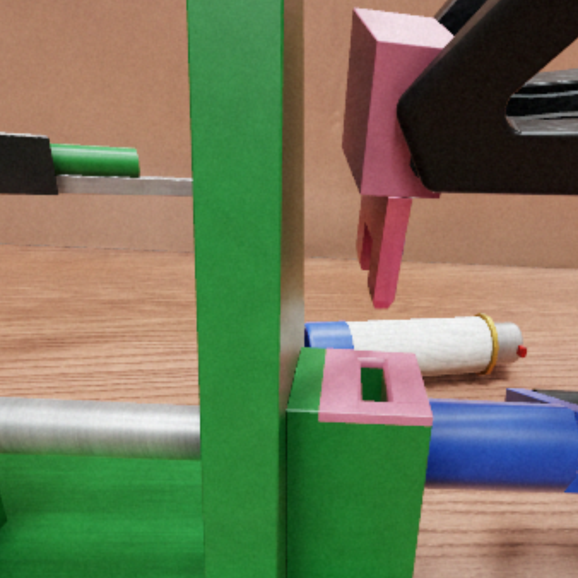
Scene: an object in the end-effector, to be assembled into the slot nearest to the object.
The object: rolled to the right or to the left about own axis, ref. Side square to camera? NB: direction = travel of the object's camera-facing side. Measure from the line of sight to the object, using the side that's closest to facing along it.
Right
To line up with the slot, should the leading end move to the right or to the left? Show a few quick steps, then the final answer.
Leading end at (372, 283), slot at (373, 377)
Gap along the axis ≈ 15.5 mm
Pushed straight in, it lands at (367, 354)
Its miss has a component of 7.4 px to the left
Scale that way ≈ 4.77 px/mm
Offset = 7.4 / 4.77 = 1.6 mm
Answer: Right
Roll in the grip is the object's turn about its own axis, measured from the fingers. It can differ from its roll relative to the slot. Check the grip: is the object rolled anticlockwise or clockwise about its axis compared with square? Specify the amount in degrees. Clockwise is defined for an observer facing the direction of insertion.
9 deg anticlockwise
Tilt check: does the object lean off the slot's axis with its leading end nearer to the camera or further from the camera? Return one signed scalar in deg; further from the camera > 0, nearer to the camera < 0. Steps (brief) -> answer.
If it were straight, the object would be seen about 77° from end-on
It's seen about 59° from end-on
Its upper end leans 77 - 59 = 18° nearer to the camera, so its leading end points further from the camera
Answer: 18
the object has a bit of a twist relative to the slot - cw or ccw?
ccw
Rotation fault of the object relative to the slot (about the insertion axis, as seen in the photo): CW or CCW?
CCW
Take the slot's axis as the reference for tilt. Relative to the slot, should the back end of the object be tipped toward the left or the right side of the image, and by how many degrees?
Toward the left side, 4 degrees
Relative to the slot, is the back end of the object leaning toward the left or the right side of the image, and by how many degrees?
Toward the right side, 4 degrees
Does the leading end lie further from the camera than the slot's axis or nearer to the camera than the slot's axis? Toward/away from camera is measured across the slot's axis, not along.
Further
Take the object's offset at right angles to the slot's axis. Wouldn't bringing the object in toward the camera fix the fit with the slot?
Yes
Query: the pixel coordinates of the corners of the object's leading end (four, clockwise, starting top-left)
(355, 259), (372, 259), (391, 311), (372, 311)
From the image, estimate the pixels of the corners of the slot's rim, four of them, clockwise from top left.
(359, 358), (385, 359), (390, 400), (360, 399)
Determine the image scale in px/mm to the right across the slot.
5.0
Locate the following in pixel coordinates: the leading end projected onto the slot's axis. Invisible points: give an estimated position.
(379, 301)
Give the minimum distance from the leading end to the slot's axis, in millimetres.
13.3
